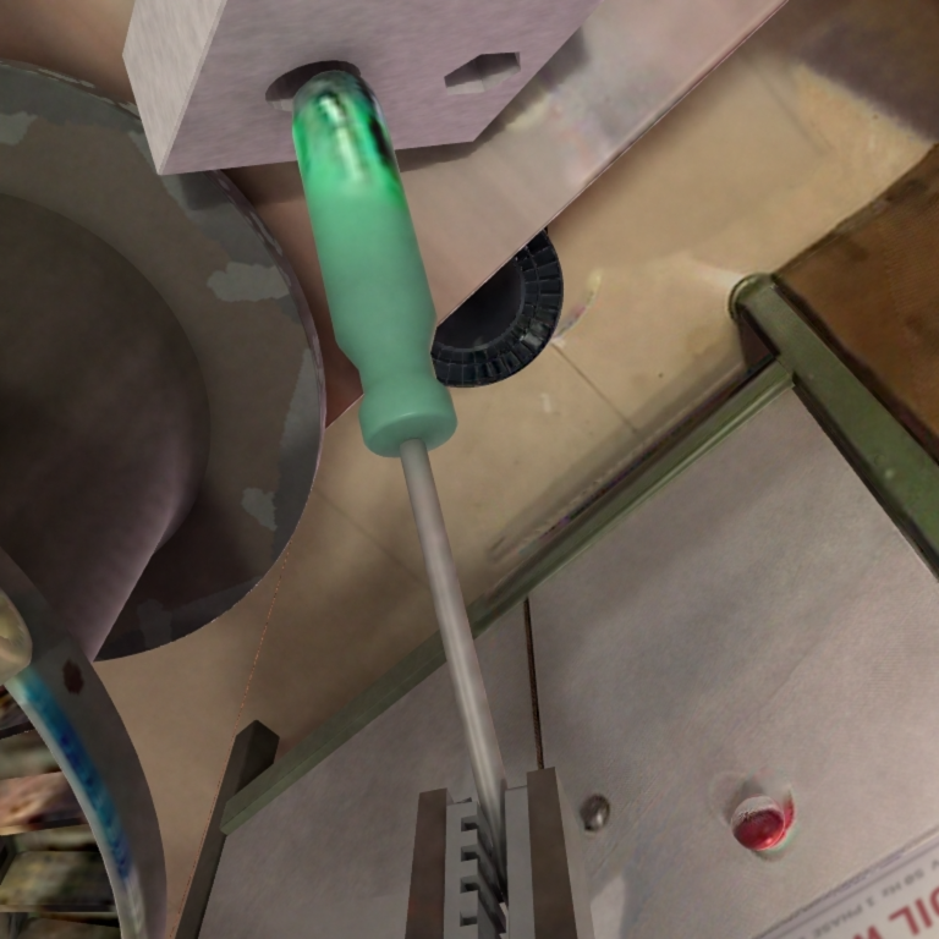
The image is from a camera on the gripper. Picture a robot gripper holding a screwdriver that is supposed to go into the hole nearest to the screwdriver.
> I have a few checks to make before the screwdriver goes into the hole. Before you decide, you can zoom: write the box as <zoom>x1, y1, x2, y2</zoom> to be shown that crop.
<zoom>140, 0, 580, 440</zoom>
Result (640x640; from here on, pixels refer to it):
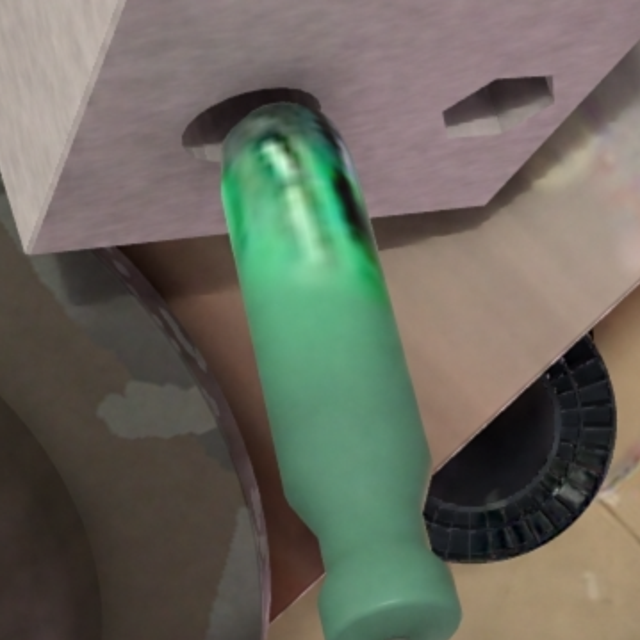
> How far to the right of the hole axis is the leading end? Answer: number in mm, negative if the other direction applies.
2.6
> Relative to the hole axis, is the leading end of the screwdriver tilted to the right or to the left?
Right
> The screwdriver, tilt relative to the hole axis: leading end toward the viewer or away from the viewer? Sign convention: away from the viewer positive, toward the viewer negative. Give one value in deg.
19
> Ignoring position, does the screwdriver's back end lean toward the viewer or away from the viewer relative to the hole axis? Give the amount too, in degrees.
19° toward
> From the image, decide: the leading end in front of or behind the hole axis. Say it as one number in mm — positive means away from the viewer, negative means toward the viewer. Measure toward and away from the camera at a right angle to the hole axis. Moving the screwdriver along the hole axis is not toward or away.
-2.9
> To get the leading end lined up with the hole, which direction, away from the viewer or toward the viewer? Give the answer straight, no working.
Away
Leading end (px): [278, 135]
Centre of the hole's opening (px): [251, 126]
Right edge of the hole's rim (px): [321, 105]
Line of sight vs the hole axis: 65°
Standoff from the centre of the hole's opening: 3.3 mm
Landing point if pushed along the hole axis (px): [270, 109]
